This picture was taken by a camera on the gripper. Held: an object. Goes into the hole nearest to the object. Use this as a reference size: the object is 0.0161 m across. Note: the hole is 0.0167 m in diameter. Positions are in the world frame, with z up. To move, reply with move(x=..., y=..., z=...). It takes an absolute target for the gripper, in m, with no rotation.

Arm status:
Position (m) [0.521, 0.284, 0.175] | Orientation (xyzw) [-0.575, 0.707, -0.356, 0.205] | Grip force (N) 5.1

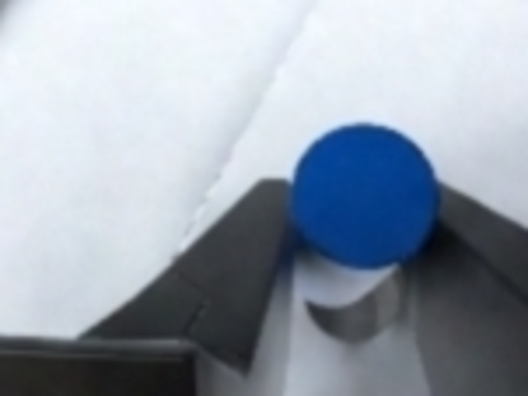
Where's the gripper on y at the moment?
0.284
